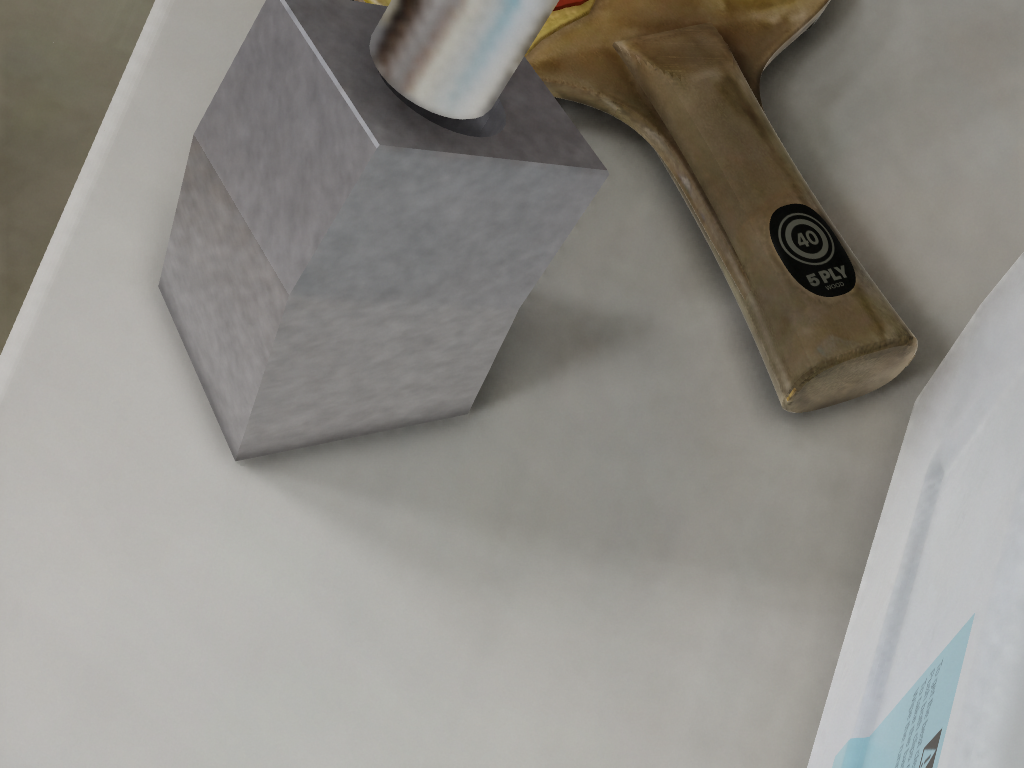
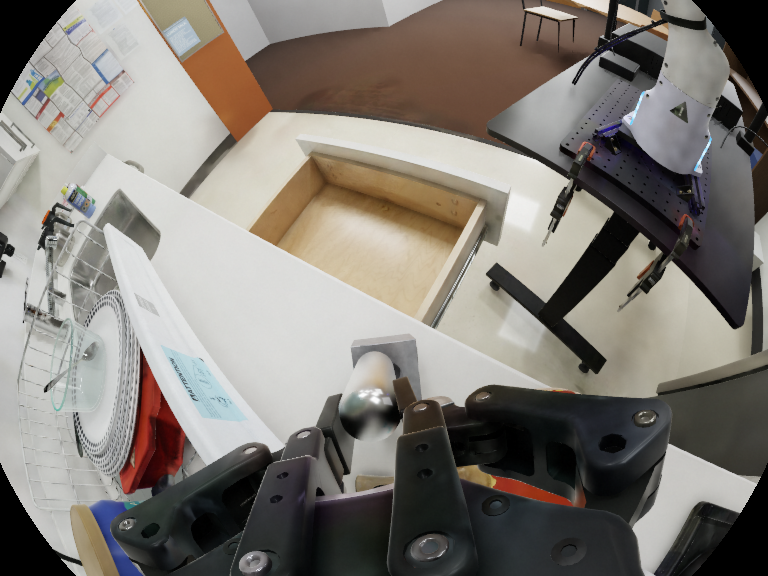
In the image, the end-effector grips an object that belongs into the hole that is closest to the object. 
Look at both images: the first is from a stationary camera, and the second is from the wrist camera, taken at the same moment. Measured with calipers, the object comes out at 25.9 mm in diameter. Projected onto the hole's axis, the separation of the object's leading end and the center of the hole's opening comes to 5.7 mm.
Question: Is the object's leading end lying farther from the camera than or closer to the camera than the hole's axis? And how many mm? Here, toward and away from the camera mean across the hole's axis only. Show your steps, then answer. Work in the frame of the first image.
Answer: The first image: leading end at (428, 77), hole at (441, 88)
The second image: leading end at (374, 369), hole at (383, 379)
Let g be the gap along the axis, d the offset away from the first image's camera, and s the offset to the right in the first image
s ≈ -3.1 mm
In the first image it looks 0.5 mm out along the axis: 0.9 g + 0.44 d = 0.5
In the second image it looks -5.1 mm across the axis (right is positive): 0.7 d - 0.71 s = -5.1
Solving: g = 5.7 mm, d = -10.4 mm
Answer: closer, 10.4 mm
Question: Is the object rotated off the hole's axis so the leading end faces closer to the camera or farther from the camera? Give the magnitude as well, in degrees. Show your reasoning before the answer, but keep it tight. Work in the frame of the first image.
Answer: Leading end at (428, 77)
10 mm back along its center line: (453, 35)
If it were straight, that would be at (453, 35)
The difference has a component of 0.8 px closer to the camera
At about 2.31 px/mm, that's 0.8 / 2.31 = 0.3 mm
Its rear end leans asin(0.3 / 10) = 2° that way, so its leading end points farther from the camera
Answer: farther, 2°
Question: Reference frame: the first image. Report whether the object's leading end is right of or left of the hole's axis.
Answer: left
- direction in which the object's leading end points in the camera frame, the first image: [-0.48, 0.69, 0.55]
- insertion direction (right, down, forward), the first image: [-0.48, 0.70, 0.52]
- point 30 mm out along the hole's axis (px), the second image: (385, 392)
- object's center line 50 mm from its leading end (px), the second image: (372, 389)
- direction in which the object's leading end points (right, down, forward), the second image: [-0.01, 0.07, 1.00]
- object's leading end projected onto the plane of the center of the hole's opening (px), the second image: (374, 367)
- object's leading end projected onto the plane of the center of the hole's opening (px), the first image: (414, 100)
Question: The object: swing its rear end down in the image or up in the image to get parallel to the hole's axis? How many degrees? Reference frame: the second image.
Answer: down, 1°
